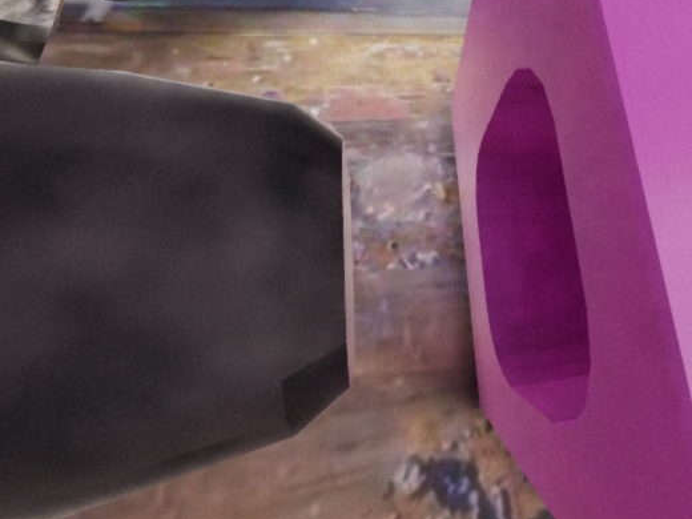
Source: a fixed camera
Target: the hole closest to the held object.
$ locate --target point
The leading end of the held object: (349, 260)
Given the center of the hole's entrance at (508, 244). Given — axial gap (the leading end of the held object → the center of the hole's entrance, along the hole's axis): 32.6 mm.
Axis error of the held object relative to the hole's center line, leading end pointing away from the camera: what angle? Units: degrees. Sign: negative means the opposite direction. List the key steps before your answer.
If it were straight, the held object would be seen about 99° from end-on
It's seen about 92° from end-on
Its back end leans 99 - 92 = 7° nearer to the camera, so its leading end points further from the camera
=> 7

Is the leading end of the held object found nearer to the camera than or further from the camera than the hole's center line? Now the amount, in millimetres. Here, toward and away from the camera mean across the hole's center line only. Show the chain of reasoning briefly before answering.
Leading end at (349, 260), hole at (508, 244)
Gap along the axis ≈ 32.6 mm
Pushed straight in, it lands at (510, 247)
Its miss has a component of 1.1 px nearer to the camera
Scale that way ≈ 1.3 px/mm
Offset = 1.1 / 1.3 = 0.8 mm
=> nearer, 0.8 mm
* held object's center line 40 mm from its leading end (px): (83, 281)
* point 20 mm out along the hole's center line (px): (414, 252)
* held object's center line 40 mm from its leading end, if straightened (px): (105, 281)
